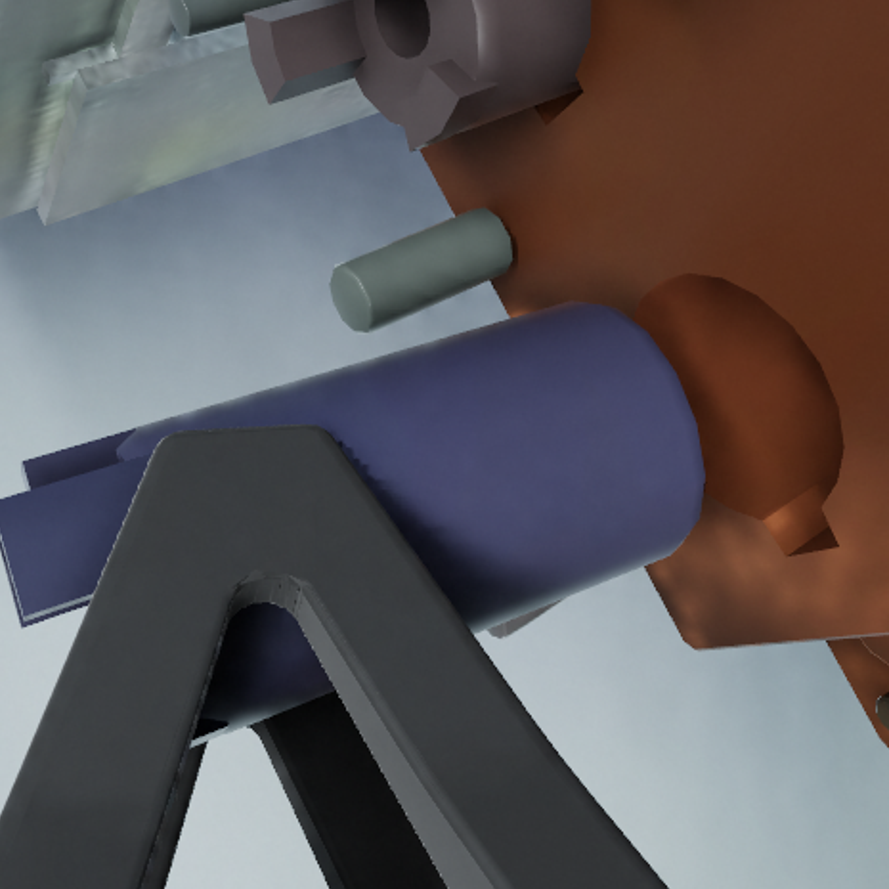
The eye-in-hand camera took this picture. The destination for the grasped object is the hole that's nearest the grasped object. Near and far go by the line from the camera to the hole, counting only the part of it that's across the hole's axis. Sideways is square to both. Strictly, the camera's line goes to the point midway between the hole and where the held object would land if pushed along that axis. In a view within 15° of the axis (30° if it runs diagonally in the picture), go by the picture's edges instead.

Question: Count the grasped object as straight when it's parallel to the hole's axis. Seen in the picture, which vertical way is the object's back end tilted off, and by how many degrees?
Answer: Up, 9°
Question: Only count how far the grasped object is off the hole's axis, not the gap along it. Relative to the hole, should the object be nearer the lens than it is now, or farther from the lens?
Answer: Nearer
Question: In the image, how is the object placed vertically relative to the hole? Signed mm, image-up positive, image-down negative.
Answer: +5 mm
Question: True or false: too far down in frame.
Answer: False
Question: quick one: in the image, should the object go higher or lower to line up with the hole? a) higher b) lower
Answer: b
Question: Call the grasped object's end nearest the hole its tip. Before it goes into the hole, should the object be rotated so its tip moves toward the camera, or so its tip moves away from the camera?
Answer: It should be rotated so its tip moves away from the camera.
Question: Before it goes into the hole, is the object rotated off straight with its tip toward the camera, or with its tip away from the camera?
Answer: It's rotated with its tip toward the camera.
